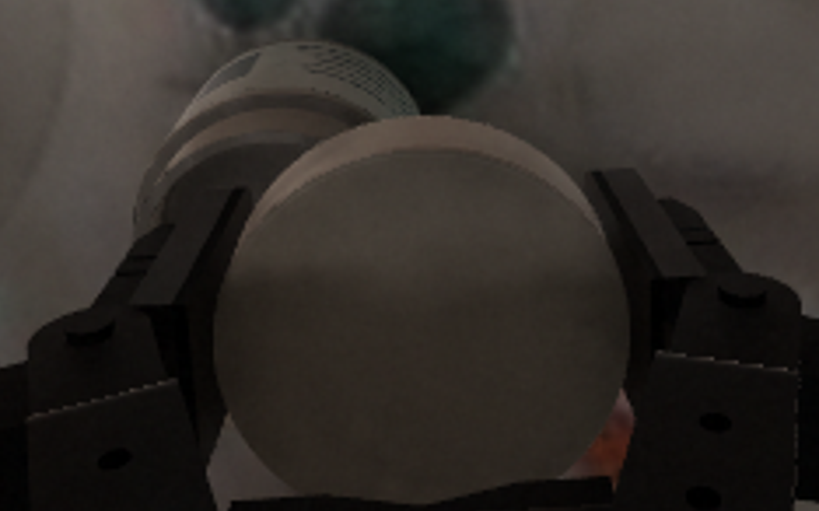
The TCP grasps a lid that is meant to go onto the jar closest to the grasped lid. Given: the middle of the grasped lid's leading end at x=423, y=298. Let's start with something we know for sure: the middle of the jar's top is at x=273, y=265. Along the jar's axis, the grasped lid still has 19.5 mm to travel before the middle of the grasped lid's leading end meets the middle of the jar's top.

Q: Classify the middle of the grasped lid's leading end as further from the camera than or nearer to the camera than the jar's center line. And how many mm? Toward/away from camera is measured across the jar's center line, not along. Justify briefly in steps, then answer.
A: Leading end at x=423, y=298, jar at x=273, y=265
Gap along the axis ≈ 19.5 mm
Pushed straight on, it lands at x=422, y=235
Its miss has a component of 48.8 px nearer to the camera
Scale that way ≈ 6.18 px/mm
Offset = 48.8 / 6.18 = 7.9 mm
Final answer: Nearer, 7.9 mm

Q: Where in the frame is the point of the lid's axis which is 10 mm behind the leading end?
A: x=423, y=337

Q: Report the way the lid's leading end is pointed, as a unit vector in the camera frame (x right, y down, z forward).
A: [-0.05, -0.20, 0.98]

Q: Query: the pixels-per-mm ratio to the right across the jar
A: 6.7
